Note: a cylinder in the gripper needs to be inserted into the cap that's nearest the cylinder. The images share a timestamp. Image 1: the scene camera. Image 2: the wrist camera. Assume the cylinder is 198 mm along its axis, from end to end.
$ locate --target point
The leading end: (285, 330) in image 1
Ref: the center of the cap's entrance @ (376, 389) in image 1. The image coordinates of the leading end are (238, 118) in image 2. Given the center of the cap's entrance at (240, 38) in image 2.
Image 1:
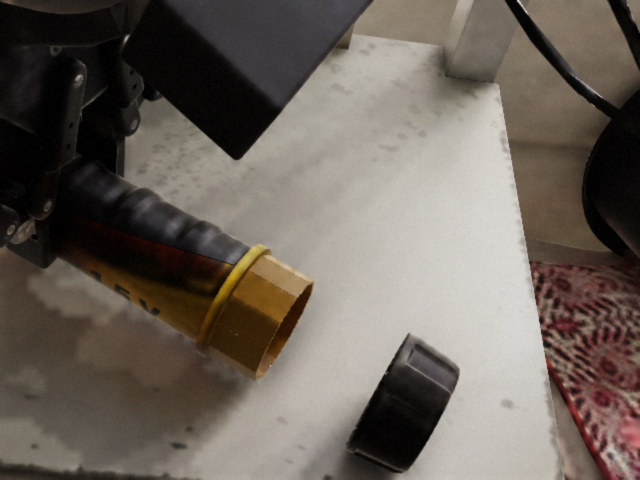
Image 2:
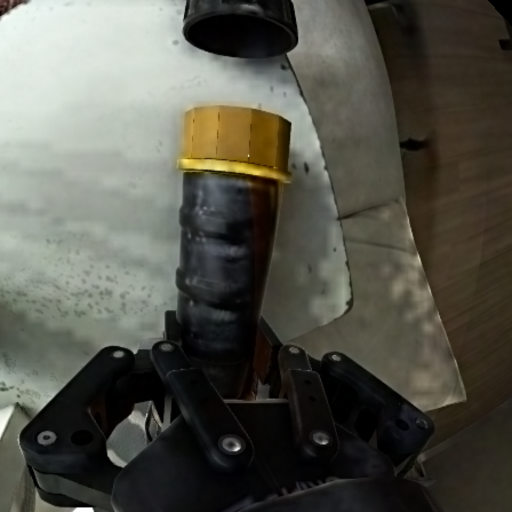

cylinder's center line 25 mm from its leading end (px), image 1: (232, 299)
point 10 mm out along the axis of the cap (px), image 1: (354, 376)
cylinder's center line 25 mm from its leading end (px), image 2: (234, 172)
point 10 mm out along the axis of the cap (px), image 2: (239, 56)
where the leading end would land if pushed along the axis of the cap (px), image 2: (241, 35)
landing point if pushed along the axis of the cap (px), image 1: (379, 384)
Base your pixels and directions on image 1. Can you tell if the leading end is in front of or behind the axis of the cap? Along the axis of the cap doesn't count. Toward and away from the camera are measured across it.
in front
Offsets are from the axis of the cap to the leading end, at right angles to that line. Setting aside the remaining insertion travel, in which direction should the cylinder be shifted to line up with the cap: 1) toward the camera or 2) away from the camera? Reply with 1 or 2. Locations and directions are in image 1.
2
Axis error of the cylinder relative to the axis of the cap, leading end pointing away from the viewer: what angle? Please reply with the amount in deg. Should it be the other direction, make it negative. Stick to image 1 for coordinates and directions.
-1
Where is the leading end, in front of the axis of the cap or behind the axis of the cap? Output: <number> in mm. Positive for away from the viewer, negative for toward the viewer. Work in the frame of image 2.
-3.2
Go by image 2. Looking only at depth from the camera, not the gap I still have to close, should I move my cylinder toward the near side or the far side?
Toward the far side.
